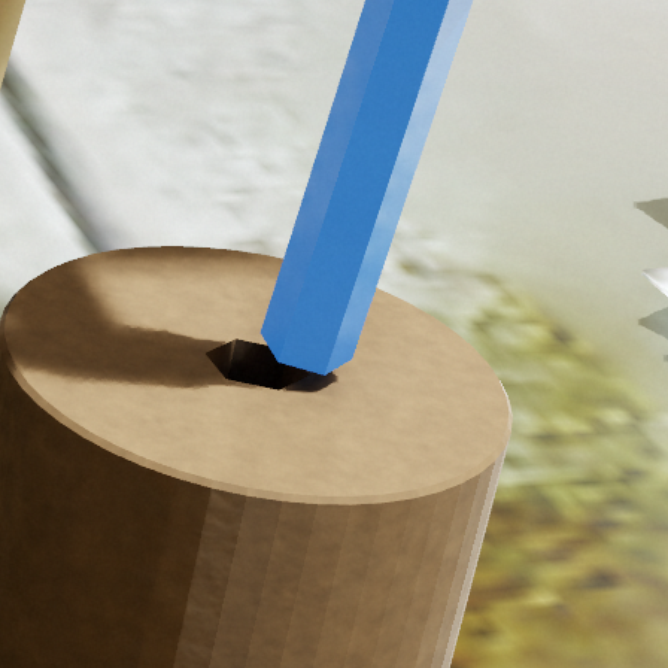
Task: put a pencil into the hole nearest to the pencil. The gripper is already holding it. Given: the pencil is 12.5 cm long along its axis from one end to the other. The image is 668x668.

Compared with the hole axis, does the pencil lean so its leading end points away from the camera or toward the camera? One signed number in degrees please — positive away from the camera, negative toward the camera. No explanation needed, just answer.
7
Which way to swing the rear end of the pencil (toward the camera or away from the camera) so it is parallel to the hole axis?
away
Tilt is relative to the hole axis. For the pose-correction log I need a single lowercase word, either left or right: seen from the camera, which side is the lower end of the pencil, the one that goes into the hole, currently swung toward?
left
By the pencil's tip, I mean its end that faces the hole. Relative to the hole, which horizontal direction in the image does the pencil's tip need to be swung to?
Right
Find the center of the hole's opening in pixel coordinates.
[257, 364]
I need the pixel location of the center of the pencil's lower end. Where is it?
[306, 346]
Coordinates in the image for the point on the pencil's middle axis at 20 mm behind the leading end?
[361, 177]
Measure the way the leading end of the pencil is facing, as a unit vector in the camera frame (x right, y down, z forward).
[-0.22, 0.75, 0.62]
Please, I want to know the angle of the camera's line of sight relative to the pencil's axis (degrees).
57
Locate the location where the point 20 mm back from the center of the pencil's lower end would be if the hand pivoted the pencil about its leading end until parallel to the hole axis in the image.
[347, 161]
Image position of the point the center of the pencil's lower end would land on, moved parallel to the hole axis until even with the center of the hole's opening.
[300, 371]
